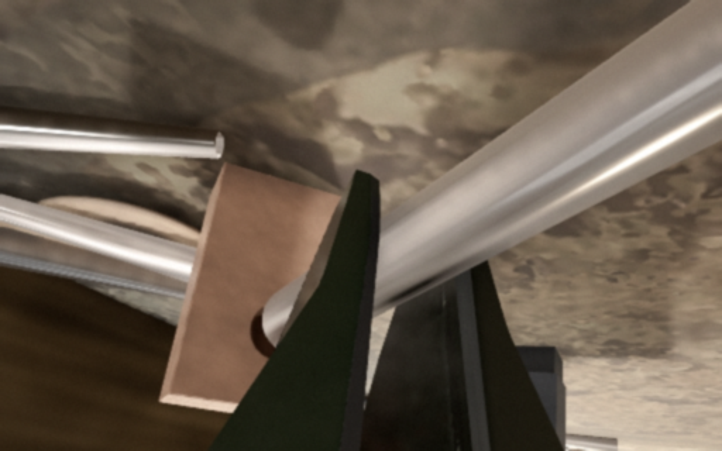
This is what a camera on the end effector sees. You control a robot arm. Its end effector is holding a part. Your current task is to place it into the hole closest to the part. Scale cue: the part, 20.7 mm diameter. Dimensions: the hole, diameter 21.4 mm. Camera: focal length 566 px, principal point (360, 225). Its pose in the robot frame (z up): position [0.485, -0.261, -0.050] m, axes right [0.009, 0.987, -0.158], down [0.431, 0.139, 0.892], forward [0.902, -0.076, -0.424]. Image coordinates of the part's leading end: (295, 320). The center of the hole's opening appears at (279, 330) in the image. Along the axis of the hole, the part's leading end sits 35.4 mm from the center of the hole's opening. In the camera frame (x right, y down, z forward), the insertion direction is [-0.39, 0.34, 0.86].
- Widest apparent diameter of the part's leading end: 67 px
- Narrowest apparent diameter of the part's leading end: 65 px
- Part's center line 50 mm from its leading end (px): (347, 288)
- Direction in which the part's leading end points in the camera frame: [-0.34, 0.30, 0.89]
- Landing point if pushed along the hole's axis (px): (266, 339)
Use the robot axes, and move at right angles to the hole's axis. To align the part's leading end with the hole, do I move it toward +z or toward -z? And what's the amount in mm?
-z, 4.1 mm
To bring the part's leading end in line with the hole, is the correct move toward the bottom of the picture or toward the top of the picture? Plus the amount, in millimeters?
Up, 3.3 mm
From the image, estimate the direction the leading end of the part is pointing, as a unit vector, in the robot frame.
[0.93, -0.37, -0.06]
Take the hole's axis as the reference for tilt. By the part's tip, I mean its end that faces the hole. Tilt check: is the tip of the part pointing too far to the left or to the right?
right
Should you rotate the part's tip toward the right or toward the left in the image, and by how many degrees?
Toward the left, 3°
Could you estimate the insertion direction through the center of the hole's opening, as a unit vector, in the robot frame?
[0.91, -0.41, 0.00]
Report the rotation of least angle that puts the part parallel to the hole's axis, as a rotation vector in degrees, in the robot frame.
[-1, -3, -2]
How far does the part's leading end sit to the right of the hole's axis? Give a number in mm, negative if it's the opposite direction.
-4.5
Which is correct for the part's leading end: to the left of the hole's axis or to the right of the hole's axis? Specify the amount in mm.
Left, 4.5 mm
